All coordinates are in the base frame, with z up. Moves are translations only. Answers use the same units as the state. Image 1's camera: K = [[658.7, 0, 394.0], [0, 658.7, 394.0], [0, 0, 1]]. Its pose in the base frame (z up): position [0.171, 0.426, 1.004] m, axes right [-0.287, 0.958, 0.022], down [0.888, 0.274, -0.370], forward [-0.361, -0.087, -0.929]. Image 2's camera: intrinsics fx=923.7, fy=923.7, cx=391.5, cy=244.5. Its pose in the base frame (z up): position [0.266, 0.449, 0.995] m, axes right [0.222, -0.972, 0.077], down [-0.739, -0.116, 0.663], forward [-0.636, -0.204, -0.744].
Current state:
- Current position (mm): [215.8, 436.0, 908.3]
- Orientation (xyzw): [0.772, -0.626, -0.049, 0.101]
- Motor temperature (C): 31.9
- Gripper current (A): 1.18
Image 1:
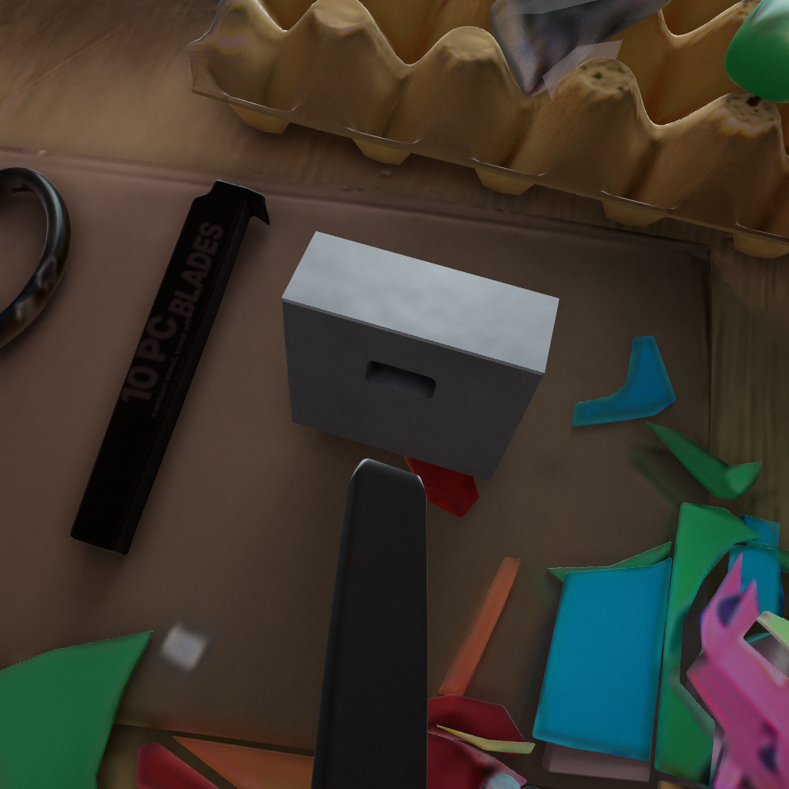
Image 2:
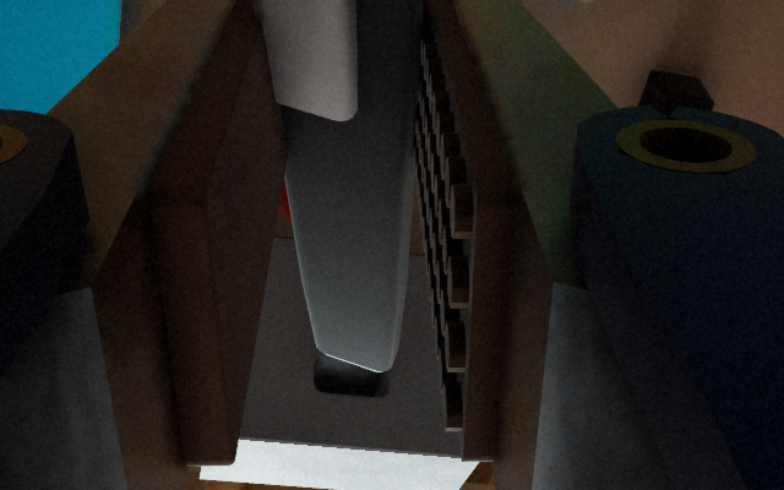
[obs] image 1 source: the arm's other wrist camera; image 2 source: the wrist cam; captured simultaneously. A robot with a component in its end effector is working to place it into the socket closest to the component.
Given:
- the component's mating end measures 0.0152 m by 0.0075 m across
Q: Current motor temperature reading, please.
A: 31.9 C
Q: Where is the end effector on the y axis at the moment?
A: 436.0
